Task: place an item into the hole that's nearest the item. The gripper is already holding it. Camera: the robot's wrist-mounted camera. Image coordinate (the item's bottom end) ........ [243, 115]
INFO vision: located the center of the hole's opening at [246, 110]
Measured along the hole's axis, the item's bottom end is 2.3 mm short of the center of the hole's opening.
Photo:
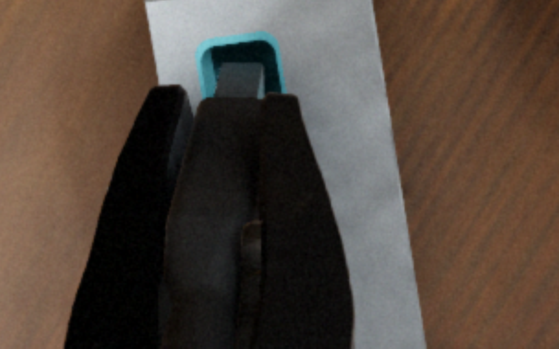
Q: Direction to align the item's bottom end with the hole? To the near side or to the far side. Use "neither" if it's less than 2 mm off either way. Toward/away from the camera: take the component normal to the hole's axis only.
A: neither

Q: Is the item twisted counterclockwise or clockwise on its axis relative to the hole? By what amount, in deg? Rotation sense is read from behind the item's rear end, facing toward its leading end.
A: Clockwise, 9°

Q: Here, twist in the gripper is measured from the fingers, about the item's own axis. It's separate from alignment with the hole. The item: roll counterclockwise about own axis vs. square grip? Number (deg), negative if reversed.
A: 1

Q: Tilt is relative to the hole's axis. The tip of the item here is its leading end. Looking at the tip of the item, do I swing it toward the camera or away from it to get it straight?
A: Away

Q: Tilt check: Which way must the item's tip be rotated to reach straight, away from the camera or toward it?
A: The tip must be rotated 10° away from the camera.
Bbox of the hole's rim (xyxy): [198, 37, 295, 181]
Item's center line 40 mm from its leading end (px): [202, 334]
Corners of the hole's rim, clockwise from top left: [198, 48], [273, 37], [295, 171], [220, 181]
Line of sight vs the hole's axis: 15°
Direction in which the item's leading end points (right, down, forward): [0.12, -0.28, 0.95]
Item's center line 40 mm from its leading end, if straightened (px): [215, 254]
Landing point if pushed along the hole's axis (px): [244, 109]
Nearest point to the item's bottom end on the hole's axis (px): [245, 115]
